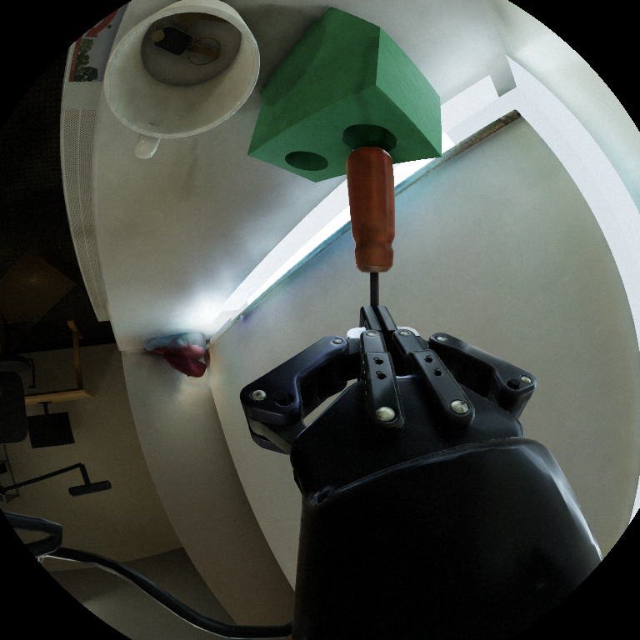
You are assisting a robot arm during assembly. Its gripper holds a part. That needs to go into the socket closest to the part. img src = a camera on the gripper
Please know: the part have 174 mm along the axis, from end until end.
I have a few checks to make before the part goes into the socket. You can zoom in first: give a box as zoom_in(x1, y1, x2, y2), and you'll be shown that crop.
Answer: zoom_in(200, 40, 480, 320)
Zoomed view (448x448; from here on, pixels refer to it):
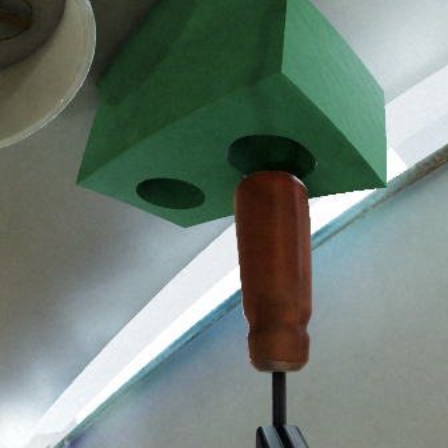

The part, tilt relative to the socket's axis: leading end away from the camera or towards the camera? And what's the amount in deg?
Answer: 1° away

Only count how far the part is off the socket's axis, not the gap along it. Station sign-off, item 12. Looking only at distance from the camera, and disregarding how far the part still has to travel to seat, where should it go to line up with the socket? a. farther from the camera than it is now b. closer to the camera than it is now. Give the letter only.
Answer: b

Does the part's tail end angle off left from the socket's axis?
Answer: no

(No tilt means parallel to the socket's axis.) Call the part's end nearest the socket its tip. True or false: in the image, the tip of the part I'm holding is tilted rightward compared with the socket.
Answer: False

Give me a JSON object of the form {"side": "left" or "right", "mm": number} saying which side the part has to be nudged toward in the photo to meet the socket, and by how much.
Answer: {"side": "left", "mm": 0.9}

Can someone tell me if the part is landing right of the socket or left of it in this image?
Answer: It's landing right of it.

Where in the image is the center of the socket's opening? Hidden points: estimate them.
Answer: (270, 160)

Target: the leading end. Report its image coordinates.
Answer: (269, 185)

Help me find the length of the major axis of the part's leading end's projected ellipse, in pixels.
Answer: 68

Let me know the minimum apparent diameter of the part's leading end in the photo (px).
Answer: 32

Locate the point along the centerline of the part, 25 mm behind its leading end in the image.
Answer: (273, 233)

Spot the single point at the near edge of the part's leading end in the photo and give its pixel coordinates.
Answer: (271, 168)

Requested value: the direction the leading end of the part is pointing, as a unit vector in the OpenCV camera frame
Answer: [-0.01, -0.99, -0.11]

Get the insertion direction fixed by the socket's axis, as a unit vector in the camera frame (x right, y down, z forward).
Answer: [0.14, -0.98, -0.14]

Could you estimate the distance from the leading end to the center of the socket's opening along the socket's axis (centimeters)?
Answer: 0.42

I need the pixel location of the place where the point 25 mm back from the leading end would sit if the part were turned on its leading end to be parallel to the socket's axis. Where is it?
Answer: (264, 233)

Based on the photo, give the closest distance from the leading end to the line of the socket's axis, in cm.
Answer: 1.61
